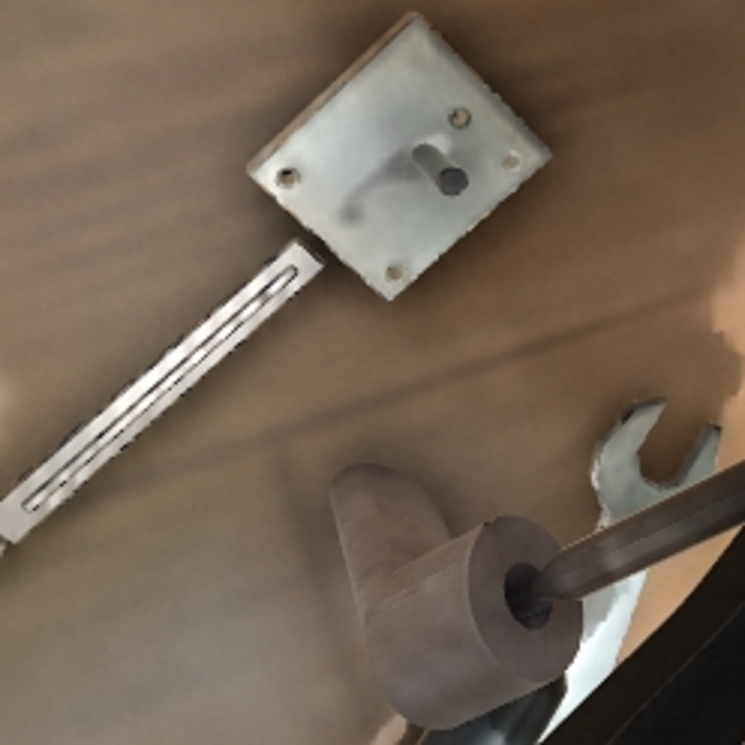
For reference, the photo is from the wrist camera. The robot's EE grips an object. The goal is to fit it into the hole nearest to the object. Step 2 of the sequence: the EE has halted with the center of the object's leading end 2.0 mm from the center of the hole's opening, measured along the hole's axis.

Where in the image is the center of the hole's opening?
(528, 595)

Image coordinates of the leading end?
(539, 589)

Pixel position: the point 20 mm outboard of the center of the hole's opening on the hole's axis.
(647, 536)

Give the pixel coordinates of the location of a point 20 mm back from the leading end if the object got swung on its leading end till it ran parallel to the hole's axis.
(660, 529)

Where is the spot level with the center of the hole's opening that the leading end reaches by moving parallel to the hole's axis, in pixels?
(528, 595)

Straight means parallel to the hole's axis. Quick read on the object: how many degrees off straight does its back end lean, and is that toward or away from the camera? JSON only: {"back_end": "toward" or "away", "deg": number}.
{"back_end": "toward", "deg": 3.8}

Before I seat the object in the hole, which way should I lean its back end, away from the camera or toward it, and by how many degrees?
Away from the camera, by 3.8 degrees.

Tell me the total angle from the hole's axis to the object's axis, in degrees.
3.8°
